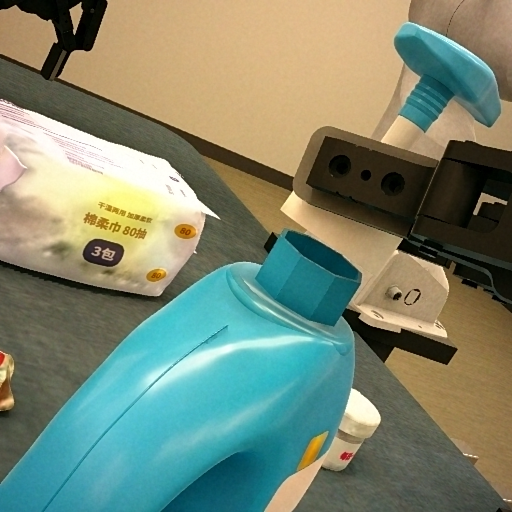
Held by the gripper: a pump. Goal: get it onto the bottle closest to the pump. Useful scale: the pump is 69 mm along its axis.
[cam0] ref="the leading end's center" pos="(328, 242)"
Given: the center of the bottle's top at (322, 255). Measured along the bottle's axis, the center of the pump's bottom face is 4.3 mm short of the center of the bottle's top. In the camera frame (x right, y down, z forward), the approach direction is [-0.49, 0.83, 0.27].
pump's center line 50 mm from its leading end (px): (425, 104)
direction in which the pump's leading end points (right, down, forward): [-0.57, 0.82, 0.09]
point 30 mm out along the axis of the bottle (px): (373, 170)
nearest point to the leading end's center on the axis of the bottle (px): (329, 243)
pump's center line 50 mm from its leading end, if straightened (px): (417, 97)
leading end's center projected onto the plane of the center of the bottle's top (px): (321, 254)
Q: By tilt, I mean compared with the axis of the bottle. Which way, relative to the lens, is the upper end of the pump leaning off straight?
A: Away from the lens
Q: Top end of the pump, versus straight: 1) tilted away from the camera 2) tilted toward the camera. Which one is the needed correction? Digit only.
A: 2
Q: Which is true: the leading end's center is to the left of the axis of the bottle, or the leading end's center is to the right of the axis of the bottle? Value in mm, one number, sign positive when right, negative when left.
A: -0.3
